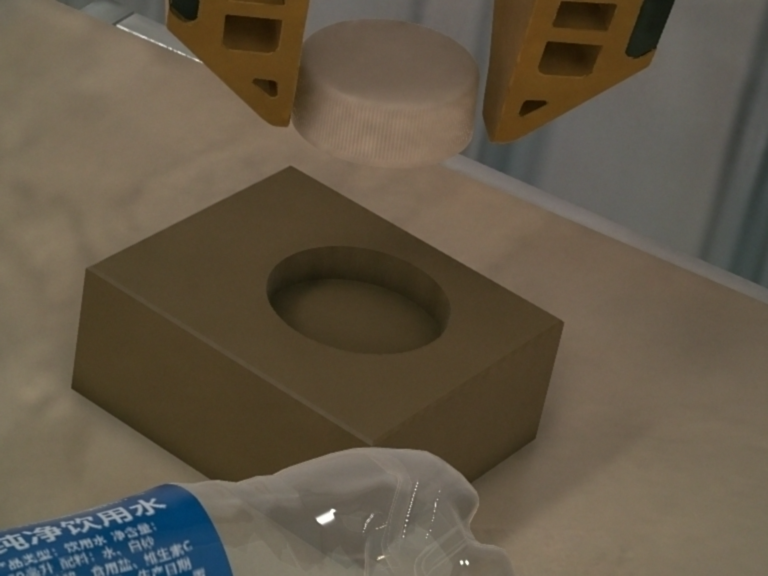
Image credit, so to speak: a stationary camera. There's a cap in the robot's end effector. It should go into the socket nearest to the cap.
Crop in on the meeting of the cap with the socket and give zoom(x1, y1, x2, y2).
zoom(150, 50, 560, 460)
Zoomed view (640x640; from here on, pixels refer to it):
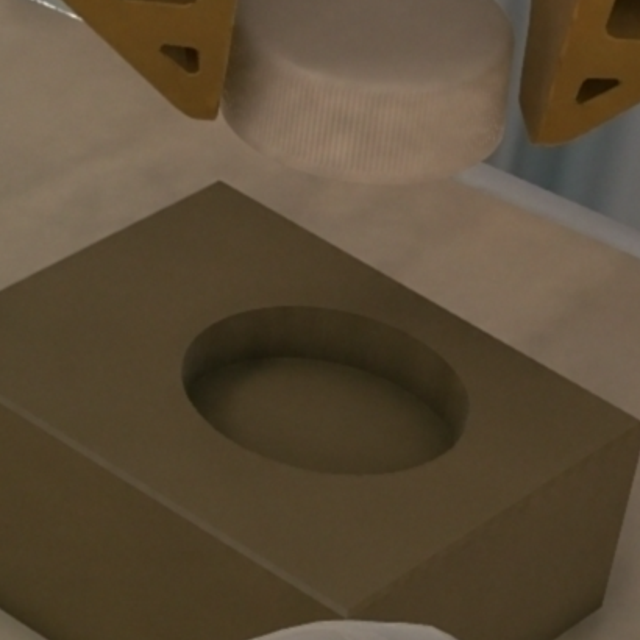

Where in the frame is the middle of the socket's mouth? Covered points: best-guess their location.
(326, 388)

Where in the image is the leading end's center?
(361, 110)

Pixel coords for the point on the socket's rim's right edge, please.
(469, 415)

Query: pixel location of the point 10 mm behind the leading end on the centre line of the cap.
(370, 40)

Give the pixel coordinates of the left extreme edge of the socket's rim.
(182, 360)

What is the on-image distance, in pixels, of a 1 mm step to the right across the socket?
7.9

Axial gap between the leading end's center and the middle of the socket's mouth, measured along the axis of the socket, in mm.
31.4 mm

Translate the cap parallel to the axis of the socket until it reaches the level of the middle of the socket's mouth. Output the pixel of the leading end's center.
(321, 317)

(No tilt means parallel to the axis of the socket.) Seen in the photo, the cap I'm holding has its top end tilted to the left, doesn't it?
Yes

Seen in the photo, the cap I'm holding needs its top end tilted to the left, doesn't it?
No

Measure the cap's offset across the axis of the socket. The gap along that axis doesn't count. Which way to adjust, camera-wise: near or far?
Near.

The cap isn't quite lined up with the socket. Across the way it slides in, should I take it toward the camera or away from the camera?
toward
